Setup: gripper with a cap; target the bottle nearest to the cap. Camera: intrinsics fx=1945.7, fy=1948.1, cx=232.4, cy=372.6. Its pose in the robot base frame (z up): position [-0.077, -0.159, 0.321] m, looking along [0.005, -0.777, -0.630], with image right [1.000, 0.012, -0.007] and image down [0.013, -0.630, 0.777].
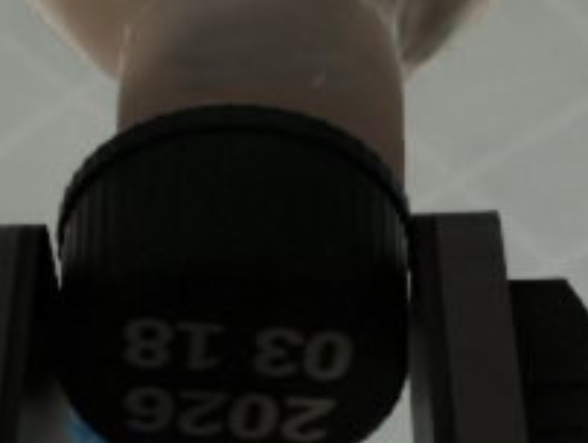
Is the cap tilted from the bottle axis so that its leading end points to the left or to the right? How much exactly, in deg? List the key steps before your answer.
Leading end at (235, 231)
10 mm back along its center line: (234, 319)
If it were straight, that would be at (234, 319)
The difference has a component of 0.5 px to the left
At about 12.06 px/mm, that's 0.5 / 12.06 = 0.0 mm
Its back end leans asin(0.0 / 10) = 0° that way
So: 0°

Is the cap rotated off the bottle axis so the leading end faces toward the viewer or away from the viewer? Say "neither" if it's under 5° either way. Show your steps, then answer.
Leading end at (235, 231)
10 mm back along its center line: (234, 319)
If it were straight, that would be at (234, 319)
The difference has a component of 0.5 px away from the viewer
At about 7.86 px/mm, that's 0.5 / 7.86 = 0.1 mm
Its back end leans asin(0.1 / 10) = 1° that way, so its leading end points toward the viewer
So: neither

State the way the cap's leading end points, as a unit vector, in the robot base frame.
[0.00, 0.01, -1.00]

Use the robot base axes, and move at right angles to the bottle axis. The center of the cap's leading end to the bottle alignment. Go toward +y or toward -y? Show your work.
Move to the right ≈ 2.1 mm, along [1.00, 0.02, 0.00]
Move away from the viewer ≈ -2.7 mm, along [0.02, -1.00, 0.00]
y: 2.1 × 0.02 + -2.7 × -1.0 = 2.7 mm
So: +y

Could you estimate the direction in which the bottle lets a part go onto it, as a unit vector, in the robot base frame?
[0.00, 0.00, -1.00]

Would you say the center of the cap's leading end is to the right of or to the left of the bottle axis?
Left

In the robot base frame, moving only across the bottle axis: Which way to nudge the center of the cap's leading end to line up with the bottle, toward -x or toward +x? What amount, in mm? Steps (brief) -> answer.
Move to the right ≈ 2.1 mm, along [1.00, 0.02, 0.00]
Move away from the viewer ≈ -2.7 mm, along [0.02, -1.00, 0.00]
x: 2.1 × 1.0 + -2.7 × 0.02 = 2.0 mm
So: 2.0 mm +x

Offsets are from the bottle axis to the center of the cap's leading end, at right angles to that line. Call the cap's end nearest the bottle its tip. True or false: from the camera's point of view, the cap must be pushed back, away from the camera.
False

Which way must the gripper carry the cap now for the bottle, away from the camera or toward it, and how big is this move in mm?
Toward the camera, 2.7 mm.
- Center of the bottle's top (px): (260, 189)
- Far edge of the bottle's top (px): (259, 286)
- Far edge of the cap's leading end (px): (235, 344)
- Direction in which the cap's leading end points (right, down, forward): [0.01, -0.78, 0.63]
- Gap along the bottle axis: 2.4 mm
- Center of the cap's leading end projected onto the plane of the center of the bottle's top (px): (235, 210)
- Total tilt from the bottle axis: 0°
